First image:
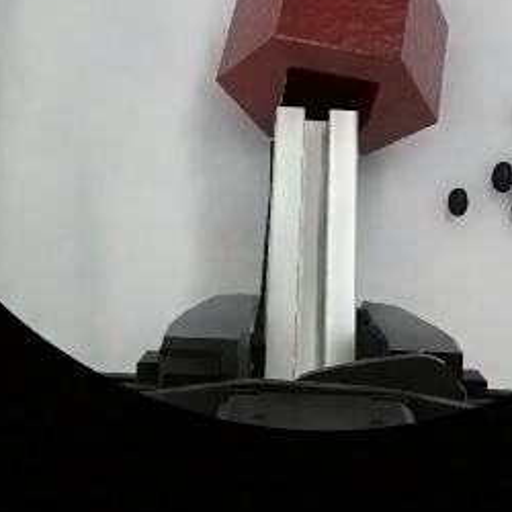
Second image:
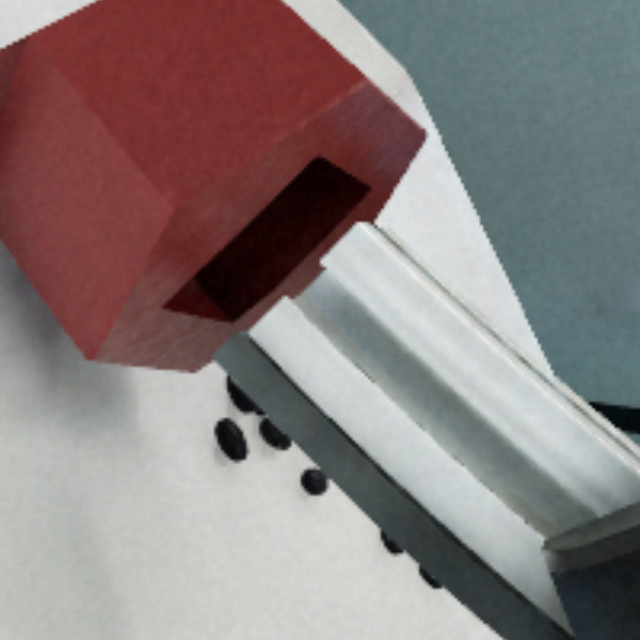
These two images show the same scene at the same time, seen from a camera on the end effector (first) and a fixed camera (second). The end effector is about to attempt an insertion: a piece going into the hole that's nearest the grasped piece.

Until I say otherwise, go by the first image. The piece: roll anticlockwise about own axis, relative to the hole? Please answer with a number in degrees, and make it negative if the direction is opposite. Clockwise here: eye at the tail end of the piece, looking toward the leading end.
1
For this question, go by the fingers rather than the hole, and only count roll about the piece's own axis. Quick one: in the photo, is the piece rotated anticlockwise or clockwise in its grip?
It's rotated clockwise in its grip.
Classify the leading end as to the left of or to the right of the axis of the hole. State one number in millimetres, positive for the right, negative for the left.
-2.3
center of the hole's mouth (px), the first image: (325, 103)
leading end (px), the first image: (311, 129)
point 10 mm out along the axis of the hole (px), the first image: (319, 136)
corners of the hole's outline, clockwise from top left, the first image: (283, 64), (380, 83), (363, 136), (277, 120)
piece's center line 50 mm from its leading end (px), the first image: (305, 322)
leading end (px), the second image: (304, 288)
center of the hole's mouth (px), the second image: (273, 246)
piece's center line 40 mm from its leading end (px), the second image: (528, 498)
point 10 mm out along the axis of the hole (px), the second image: (322, 297)
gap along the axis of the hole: 8.2 mm
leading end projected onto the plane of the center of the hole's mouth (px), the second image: (264, 246)
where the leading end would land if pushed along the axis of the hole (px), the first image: (316, 102)
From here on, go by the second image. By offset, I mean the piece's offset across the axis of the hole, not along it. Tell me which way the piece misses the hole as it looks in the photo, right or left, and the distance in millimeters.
Left, 0.9 millimeters
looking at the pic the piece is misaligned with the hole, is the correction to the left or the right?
to the right
